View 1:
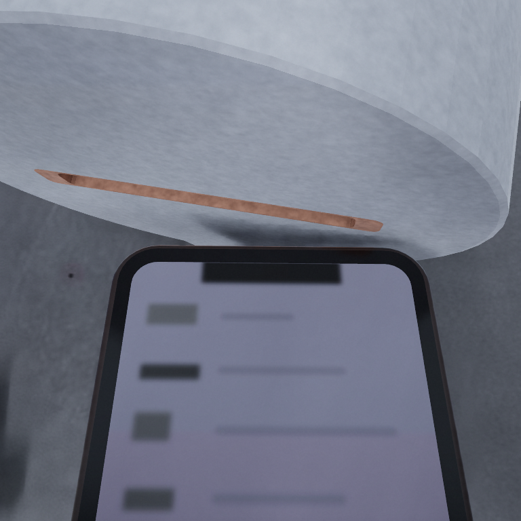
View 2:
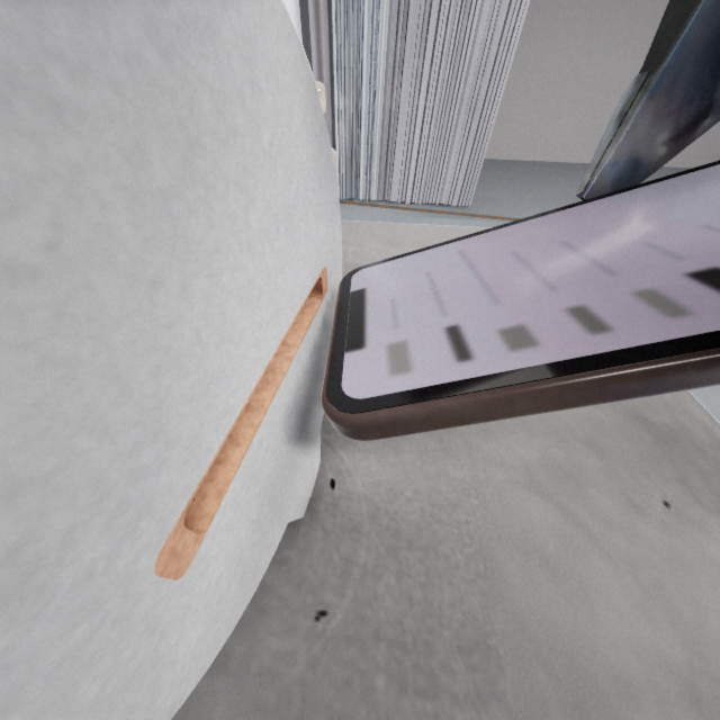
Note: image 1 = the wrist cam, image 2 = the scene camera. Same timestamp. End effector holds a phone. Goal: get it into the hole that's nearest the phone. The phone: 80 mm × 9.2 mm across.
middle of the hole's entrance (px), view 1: (203, 200)
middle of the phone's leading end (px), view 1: (270, 251)
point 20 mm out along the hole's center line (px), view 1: (188, 273)
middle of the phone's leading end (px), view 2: (335, 334)
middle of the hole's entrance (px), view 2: (280, 364)
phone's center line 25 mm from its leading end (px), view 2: (410, 315)
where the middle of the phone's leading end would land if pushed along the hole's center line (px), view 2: (305, 329)
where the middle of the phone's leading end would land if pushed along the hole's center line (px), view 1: (277, 215)

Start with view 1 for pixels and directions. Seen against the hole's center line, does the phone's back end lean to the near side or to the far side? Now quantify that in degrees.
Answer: 21 degrees to the near side

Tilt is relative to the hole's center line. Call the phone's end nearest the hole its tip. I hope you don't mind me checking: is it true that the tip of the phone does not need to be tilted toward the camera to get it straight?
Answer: No

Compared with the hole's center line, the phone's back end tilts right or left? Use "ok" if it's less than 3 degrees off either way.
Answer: right

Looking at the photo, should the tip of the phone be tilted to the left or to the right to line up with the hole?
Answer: To the right.

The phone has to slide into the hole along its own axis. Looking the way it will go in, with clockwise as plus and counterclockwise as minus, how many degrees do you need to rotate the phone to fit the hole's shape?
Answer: -4°

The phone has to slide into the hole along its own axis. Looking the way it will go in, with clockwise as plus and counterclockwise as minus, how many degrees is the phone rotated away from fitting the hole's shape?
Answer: +4°

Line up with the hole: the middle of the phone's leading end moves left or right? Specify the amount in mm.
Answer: 20 mm left

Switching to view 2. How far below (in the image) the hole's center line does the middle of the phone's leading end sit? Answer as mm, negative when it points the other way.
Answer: -12

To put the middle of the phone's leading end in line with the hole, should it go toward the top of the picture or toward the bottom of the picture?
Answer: down

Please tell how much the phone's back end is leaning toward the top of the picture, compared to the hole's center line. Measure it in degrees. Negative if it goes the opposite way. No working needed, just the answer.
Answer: 21

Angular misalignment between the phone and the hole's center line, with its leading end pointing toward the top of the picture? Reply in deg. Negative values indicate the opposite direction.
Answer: -21
